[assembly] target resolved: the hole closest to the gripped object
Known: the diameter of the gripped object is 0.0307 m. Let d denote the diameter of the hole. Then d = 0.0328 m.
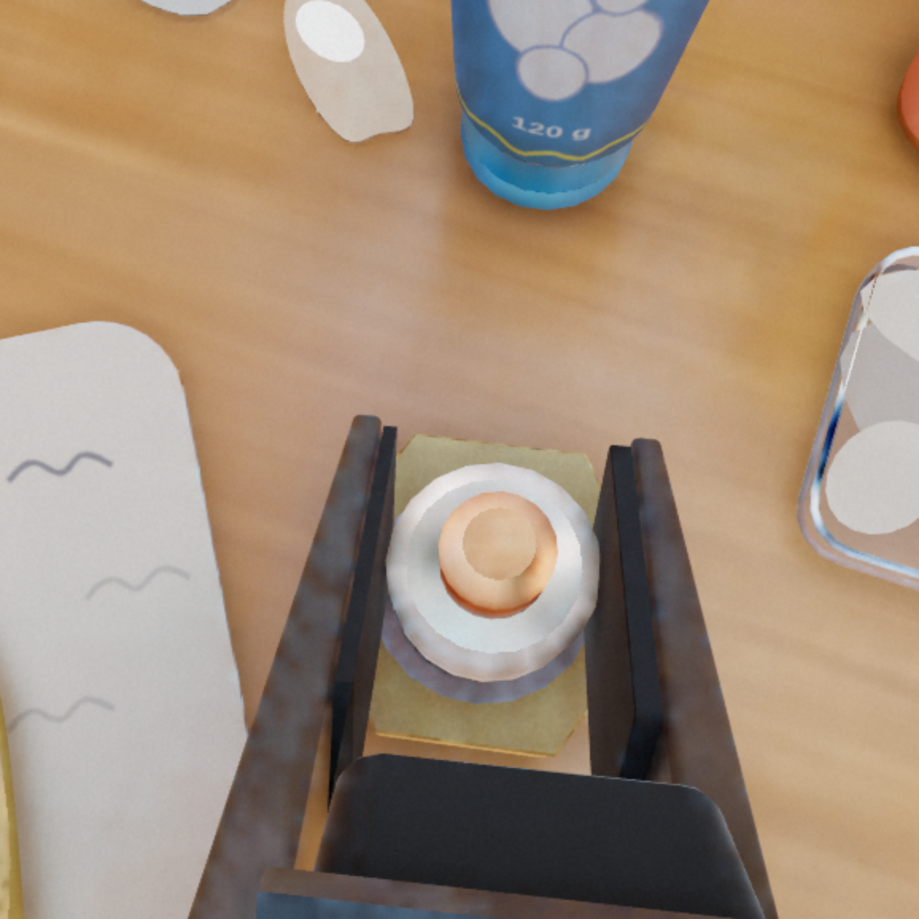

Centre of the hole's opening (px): (482, 589)
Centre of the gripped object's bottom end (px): (488, 584)
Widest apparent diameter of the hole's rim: 184 px
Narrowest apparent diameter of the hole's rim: 178 px
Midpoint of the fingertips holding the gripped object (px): (495, 508)
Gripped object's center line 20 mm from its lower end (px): (494, 564)
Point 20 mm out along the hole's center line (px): (490, 570)
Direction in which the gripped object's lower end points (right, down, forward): [0.06, 0.19, 0.98]
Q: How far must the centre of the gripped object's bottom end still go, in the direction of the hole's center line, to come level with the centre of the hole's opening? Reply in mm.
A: Unclear from nearly end-on: about 7 to 27 mm. A side view would settle it.
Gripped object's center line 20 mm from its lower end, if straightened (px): (498, 561)
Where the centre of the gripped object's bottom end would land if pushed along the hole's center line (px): (480, 604)
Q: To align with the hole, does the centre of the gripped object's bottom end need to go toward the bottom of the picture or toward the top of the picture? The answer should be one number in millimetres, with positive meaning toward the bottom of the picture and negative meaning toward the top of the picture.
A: -2.6
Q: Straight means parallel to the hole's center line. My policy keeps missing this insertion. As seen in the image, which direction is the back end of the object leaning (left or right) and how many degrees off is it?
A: Left, 2 degrees
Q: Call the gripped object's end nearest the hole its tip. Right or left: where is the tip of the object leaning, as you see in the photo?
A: right
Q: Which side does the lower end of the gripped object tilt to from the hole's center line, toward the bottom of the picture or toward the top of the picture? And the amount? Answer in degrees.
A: 1 deg up
